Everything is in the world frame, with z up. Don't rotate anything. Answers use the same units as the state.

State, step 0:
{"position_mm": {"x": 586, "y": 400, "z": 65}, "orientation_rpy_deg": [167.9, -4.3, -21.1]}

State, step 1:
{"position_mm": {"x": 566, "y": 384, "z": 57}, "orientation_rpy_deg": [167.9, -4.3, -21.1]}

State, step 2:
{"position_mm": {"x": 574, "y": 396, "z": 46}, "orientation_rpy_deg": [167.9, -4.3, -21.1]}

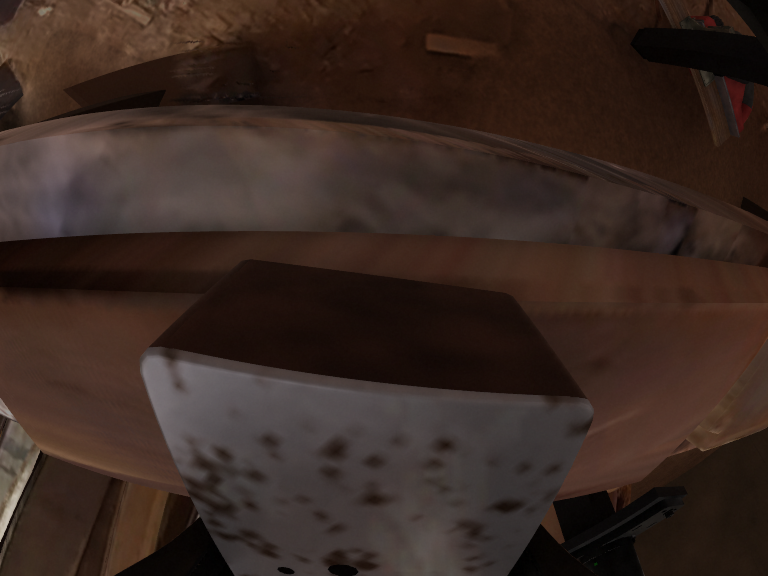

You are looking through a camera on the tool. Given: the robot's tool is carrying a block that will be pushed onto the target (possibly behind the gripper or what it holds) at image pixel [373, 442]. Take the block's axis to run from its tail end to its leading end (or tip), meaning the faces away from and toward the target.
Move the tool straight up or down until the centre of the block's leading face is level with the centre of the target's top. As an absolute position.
{"x": 574, "y": 396, "z": 29}
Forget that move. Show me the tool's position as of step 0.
{"x": 586, "y": 400, "z": 65}
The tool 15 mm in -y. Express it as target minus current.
{"x": 0, "y": -15, "z": 0}
